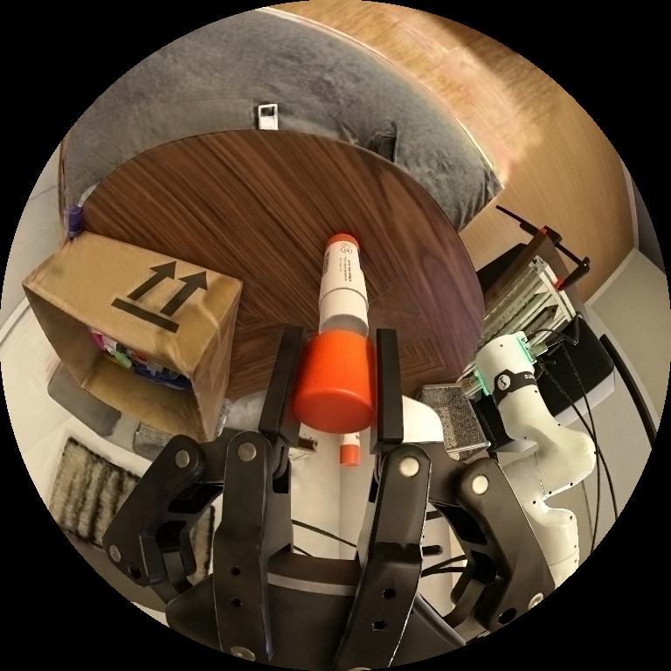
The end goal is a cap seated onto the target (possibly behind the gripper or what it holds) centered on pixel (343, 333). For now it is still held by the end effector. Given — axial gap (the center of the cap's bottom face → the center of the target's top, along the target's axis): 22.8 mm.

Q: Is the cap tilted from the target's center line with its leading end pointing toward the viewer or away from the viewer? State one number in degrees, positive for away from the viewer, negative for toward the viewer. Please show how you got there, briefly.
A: If it were straight, the cap would be seen about 51° from end-on
It's seen about 46° from end-on
Its rear end leans 51 - 46 = 5° toward the viewer, so its leading end points away from the viewer
=> +5
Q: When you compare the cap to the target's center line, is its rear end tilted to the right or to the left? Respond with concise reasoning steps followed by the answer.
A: Leading end at (341, 357)
20 mm back along its center line: (335, 401)
If it were straight, that would be at (341, 405)
The difference has a component of 5.8 px to the left
At about 3.12 px/mm, that's 5.8 / 3.12 = 1.9 mm
Its rear end leans asin(1.9 / 20) = 5° that way, so its leading end points to the right
=> left
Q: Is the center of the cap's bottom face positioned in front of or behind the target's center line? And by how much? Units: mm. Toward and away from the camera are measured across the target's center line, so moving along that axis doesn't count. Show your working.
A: Leading end at (341, 357), target at (343, 333)
Gap along the axis ≈ 22.8 mm
Pushed straight on, it lands at (341, 317)
Its miss has a component of 15.2 px toward the viewer
Scale that way ≈ 1.6 px/mm
Offset = 15.2 / 1.6 = 9.5 mm
=> 9.5 mm in front
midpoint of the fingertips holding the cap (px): (340, 344)
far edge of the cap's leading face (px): (341, 380)
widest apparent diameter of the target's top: 50 px
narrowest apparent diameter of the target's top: 36 px
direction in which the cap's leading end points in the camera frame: [0.11, -0.64, 0.76]
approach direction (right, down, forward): [0.02, -0.71, 0.71]
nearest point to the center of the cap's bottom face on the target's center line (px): (343, 372)
